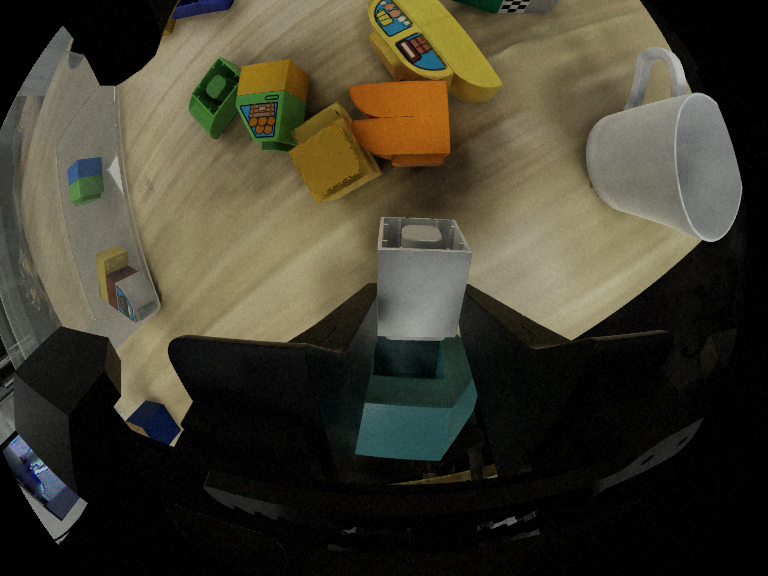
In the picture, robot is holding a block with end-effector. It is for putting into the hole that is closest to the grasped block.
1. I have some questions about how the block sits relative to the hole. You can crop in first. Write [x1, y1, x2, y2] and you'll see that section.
[290, 210, 510, 430]
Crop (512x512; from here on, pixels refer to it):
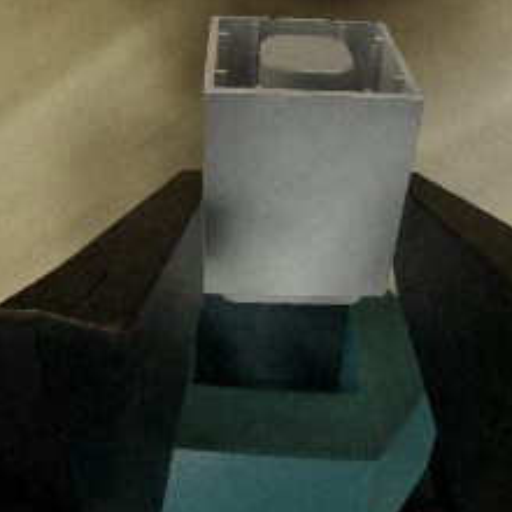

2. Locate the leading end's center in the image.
(288, 257)

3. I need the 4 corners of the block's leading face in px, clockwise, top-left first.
(222, 215), (347, 218), (364, 305), (218, 303)

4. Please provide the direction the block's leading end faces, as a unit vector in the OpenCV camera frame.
[-0.01, 0.83, 0.56]

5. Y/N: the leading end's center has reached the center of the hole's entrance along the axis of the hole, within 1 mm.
no

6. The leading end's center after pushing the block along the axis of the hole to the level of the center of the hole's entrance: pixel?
(284, 325)

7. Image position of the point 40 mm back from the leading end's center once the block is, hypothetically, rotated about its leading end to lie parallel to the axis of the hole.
(299, 53)

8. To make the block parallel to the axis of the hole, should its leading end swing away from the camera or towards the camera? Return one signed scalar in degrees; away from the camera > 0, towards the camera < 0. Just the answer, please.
-12

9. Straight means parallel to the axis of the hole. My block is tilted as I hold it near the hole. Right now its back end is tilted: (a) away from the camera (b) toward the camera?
b

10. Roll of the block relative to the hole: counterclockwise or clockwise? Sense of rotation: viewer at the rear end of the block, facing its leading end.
counterclockwise

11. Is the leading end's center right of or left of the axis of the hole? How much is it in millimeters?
right, 3 mm

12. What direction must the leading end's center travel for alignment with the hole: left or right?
left

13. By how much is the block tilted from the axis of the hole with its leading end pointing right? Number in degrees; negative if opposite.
-1

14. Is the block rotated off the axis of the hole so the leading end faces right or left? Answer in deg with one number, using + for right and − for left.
-1

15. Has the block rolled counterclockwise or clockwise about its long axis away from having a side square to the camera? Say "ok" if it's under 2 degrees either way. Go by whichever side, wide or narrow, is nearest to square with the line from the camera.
counterclockwise

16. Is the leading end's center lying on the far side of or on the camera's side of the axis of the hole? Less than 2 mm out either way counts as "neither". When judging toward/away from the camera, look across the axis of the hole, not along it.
far side

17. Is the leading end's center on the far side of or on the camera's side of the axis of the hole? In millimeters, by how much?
far side, 4 mm

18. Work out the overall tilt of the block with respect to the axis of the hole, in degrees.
12 degrees
